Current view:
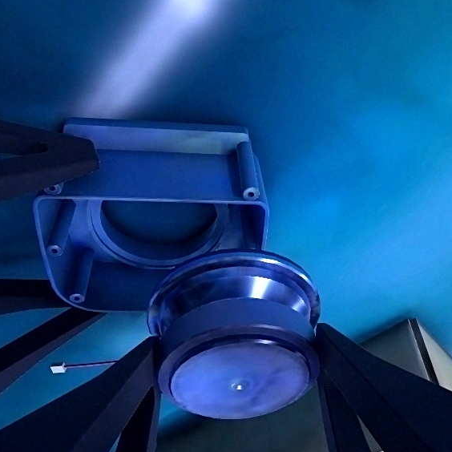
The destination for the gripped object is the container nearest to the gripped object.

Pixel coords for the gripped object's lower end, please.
(234, 309)
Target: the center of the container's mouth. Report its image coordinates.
(156, 261)
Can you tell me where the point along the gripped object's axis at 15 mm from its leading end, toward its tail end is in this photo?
(237, 350)
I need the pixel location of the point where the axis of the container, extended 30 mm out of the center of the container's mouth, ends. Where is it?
(151, 327)
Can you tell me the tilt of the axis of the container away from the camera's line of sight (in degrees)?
45
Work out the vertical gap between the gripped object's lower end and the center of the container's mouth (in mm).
33.1
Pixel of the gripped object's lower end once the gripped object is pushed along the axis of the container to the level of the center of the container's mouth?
(228, 238)
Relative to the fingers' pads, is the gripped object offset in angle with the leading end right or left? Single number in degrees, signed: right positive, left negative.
-3
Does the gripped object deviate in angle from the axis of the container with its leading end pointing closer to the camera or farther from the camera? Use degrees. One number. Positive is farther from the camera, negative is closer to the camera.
0
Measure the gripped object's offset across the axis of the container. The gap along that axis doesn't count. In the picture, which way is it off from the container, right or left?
right
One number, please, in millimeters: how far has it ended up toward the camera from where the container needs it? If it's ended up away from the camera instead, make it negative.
+11.8 mm
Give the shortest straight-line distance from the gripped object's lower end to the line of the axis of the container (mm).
28.7
